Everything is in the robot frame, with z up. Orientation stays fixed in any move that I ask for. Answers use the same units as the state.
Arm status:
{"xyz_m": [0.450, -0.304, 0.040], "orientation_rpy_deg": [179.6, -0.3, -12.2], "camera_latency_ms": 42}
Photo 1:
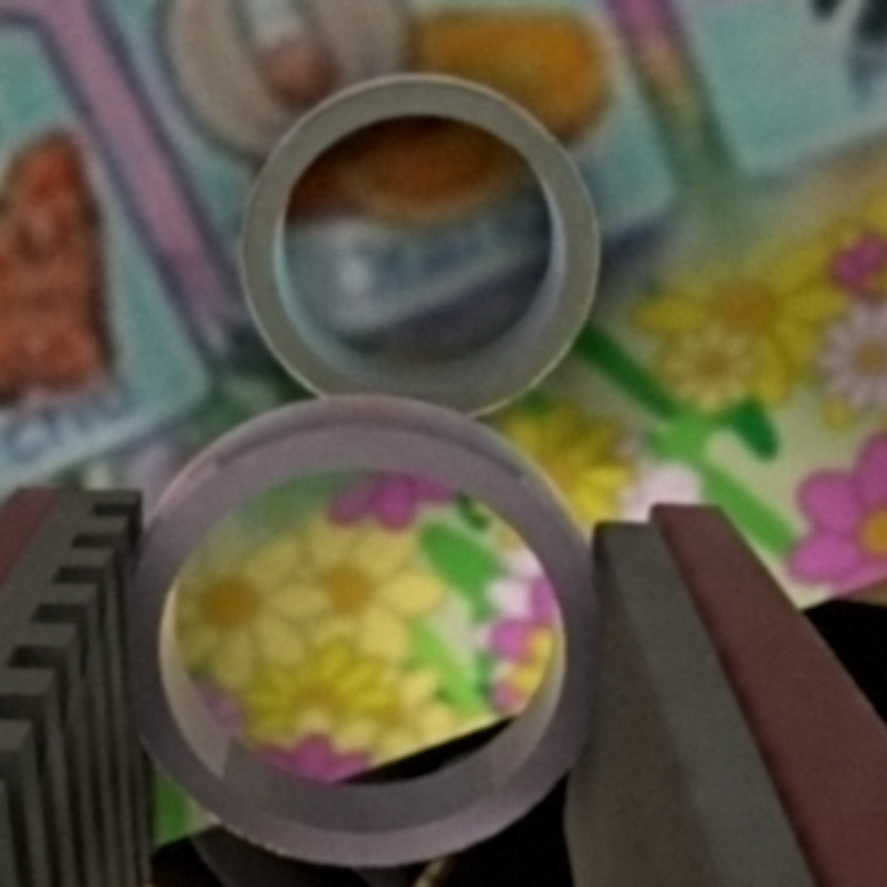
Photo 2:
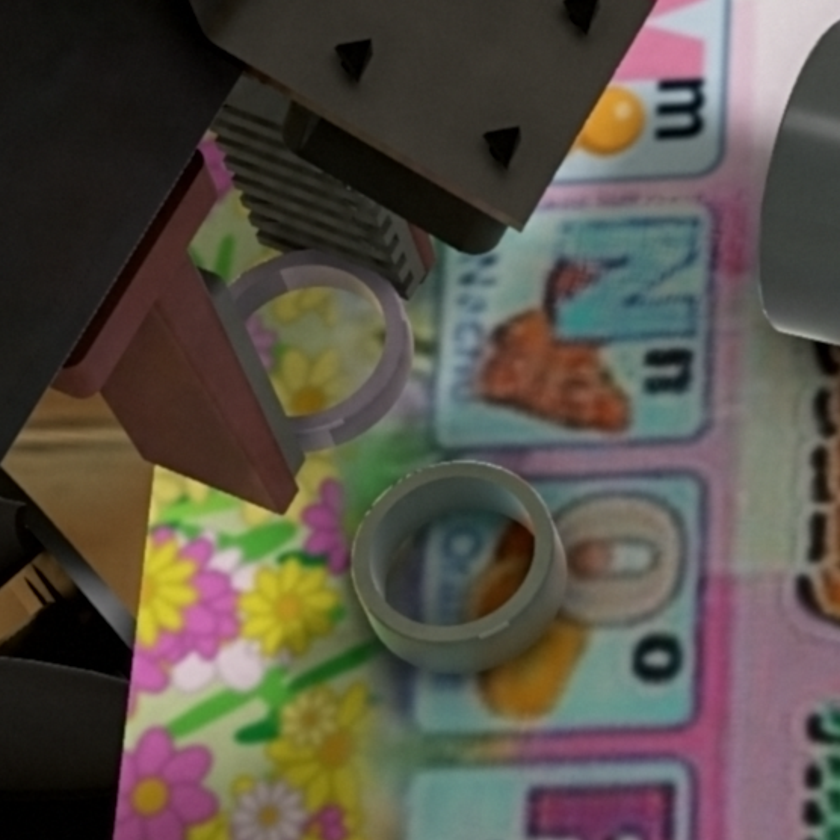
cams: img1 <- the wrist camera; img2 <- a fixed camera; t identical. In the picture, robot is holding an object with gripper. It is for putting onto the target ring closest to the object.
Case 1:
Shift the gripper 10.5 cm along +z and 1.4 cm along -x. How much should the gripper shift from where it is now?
[-0.014, 0.000, 0.105]
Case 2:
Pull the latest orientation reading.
[179.6, -0.3, -12.2]
